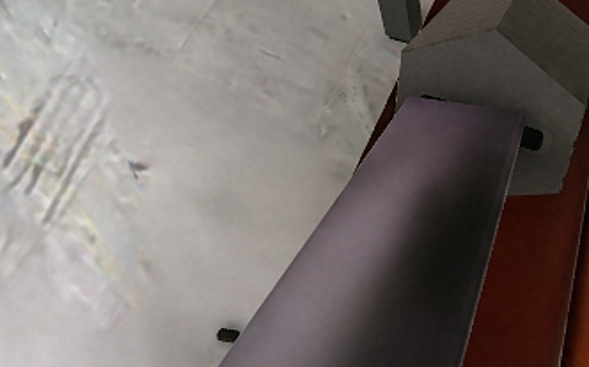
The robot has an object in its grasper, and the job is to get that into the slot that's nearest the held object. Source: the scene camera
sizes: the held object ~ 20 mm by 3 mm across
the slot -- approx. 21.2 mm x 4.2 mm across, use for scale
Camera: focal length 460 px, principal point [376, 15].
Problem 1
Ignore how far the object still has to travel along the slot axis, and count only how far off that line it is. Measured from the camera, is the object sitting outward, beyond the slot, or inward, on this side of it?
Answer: Inward
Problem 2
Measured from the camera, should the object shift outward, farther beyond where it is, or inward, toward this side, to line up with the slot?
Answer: Outward
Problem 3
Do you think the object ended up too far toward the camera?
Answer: Yes
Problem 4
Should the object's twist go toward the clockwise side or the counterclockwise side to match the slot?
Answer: clockwise
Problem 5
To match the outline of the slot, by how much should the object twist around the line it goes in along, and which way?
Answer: Clockwise, 10.6°.
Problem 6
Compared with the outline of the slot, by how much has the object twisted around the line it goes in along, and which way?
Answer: Anticlockwise, 10.6°.
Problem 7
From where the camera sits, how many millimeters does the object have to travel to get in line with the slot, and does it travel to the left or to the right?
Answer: 2.9 mm, to the right
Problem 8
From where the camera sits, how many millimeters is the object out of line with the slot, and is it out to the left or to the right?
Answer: 2.9 mm, to the left
